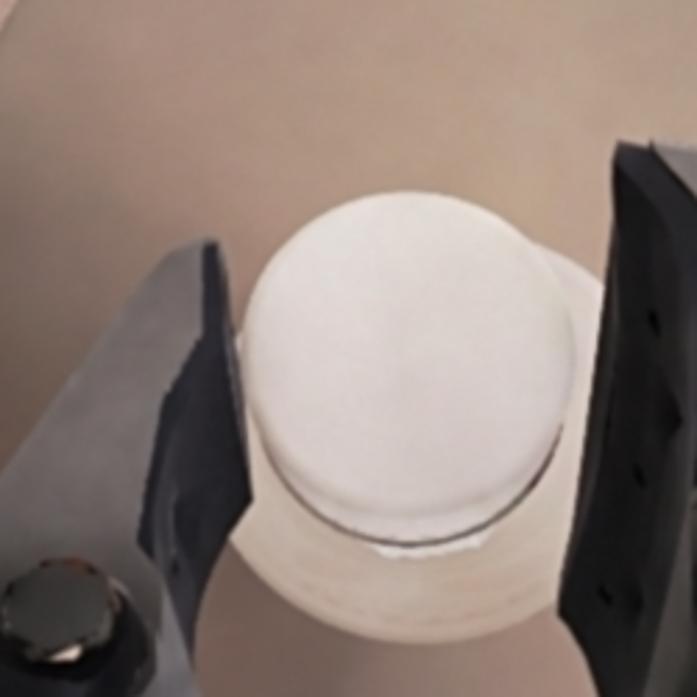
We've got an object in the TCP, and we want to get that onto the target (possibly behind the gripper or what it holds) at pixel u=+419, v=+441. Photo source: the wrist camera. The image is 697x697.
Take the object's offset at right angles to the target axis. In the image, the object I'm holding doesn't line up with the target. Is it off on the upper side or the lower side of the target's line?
upper

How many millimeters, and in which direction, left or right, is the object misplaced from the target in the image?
1 mm, left

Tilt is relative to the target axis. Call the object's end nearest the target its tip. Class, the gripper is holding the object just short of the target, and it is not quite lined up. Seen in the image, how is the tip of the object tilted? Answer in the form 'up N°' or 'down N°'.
down 13°

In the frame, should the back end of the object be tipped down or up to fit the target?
down
